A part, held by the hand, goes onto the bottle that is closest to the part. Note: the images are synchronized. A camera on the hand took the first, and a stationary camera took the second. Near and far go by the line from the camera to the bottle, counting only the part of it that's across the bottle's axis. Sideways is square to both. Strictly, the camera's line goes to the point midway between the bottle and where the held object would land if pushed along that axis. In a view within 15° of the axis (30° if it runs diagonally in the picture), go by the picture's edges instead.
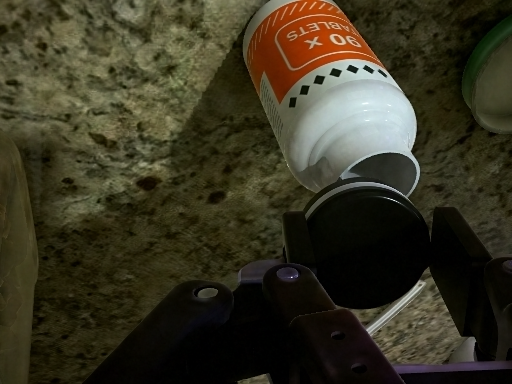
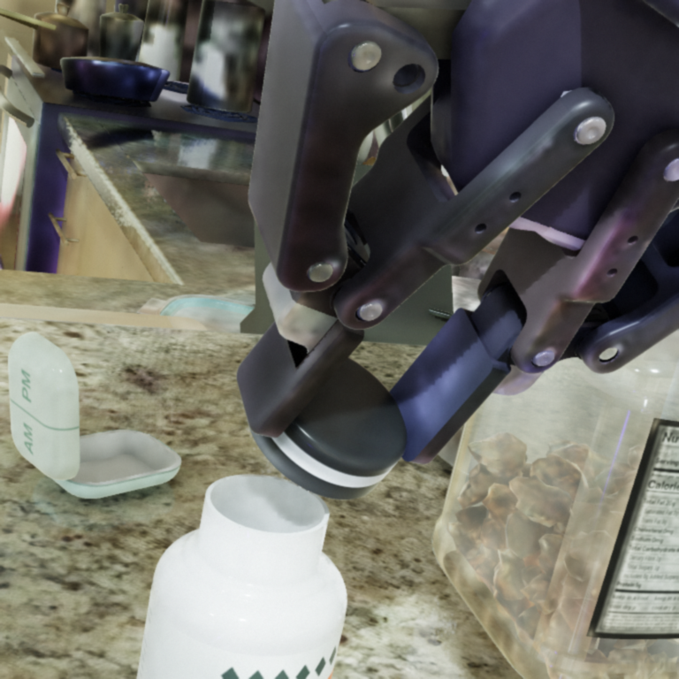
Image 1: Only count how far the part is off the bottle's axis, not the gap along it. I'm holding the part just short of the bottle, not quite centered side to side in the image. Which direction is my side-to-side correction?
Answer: Rightward.
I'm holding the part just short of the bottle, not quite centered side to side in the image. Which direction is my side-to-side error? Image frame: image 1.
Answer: Leftward.
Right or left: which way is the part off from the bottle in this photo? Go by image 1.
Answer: It's off to the left.
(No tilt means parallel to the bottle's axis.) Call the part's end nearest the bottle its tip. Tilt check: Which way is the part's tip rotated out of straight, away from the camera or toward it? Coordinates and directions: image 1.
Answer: The tip is rotated 27° away from the camera.
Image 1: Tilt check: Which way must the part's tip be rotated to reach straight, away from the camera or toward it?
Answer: The tip must be rotated 27° toward the camera.
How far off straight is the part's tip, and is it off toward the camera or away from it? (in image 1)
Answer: 27°, away from the camera
